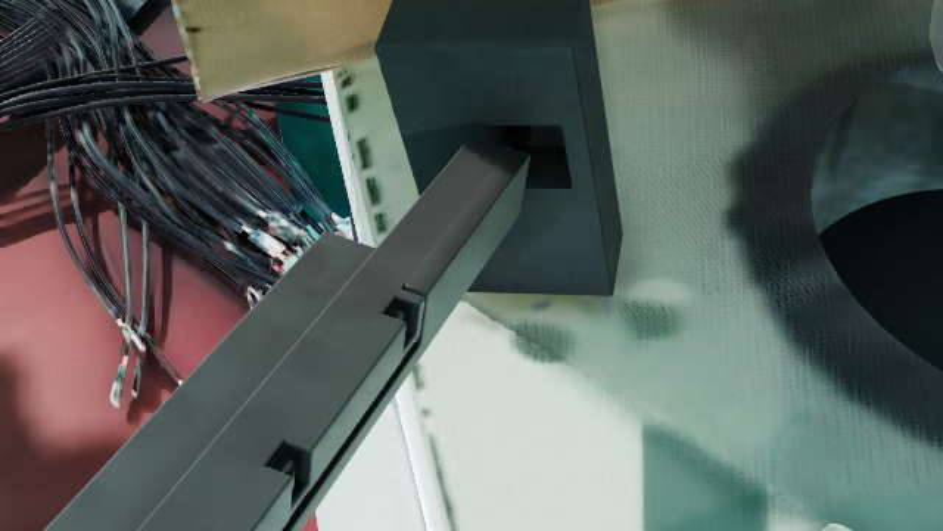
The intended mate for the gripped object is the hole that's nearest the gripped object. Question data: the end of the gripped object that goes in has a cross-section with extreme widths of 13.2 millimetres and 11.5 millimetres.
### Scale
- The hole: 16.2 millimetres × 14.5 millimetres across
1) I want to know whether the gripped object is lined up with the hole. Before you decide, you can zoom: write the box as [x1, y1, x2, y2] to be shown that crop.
[240, 0, 710, 470]
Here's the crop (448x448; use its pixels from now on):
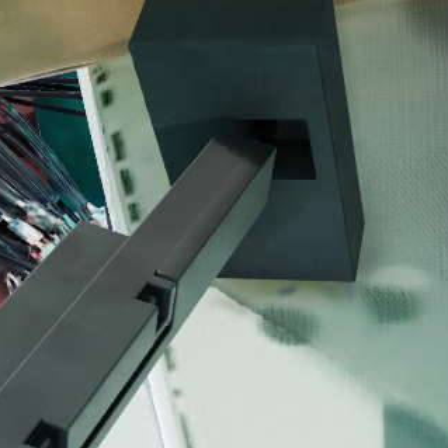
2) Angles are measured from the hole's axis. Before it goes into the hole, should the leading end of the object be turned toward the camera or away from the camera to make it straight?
toward
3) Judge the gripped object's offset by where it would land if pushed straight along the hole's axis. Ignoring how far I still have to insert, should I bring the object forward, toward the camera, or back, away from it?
I should bring it back.
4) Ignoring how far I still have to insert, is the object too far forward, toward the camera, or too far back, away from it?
It's too far forward.
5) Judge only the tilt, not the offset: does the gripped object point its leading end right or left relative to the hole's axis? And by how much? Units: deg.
right, 12.0°
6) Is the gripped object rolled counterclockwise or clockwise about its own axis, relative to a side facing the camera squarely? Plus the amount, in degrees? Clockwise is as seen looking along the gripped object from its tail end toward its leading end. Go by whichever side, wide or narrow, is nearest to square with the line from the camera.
counterclockwise, 23.5°
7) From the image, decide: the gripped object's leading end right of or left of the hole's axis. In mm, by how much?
left, 5 mm
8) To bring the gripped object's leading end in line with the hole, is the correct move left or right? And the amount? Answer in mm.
right, 5 mm
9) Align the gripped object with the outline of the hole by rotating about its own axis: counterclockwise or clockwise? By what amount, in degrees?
counterclockwise, 14.6°
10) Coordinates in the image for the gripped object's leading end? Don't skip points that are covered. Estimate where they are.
(243, 167)
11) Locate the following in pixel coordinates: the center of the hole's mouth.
(275, 150)
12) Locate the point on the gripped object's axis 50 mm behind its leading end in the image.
(137, 305)
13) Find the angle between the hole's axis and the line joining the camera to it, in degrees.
44.9°
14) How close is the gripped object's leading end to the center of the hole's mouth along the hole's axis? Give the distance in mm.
9 mm
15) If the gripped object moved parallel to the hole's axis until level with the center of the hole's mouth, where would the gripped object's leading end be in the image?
(252, 134)
